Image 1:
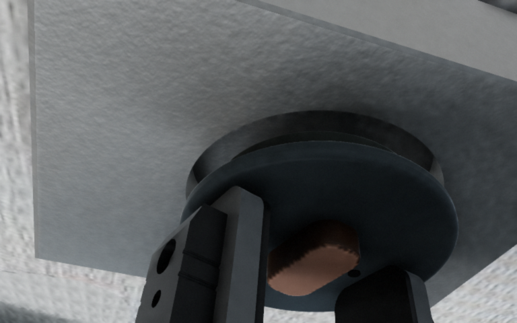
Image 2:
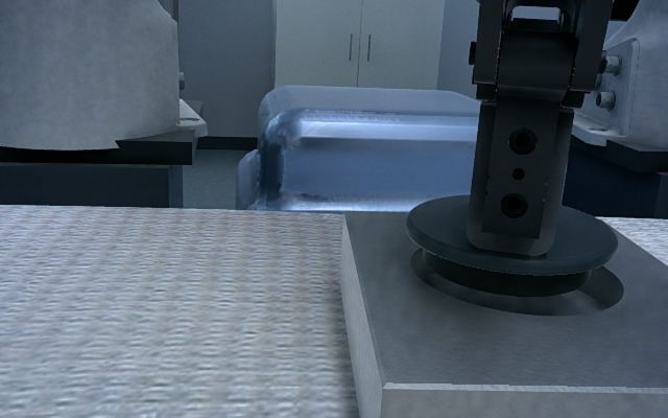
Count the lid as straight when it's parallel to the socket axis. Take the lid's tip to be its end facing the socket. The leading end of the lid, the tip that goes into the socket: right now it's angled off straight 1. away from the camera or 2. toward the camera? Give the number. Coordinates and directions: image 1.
1

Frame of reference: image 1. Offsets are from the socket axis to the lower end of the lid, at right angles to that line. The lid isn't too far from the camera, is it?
No, it isn't.

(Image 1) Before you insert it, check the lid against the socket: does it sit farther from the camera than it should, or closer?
Closer
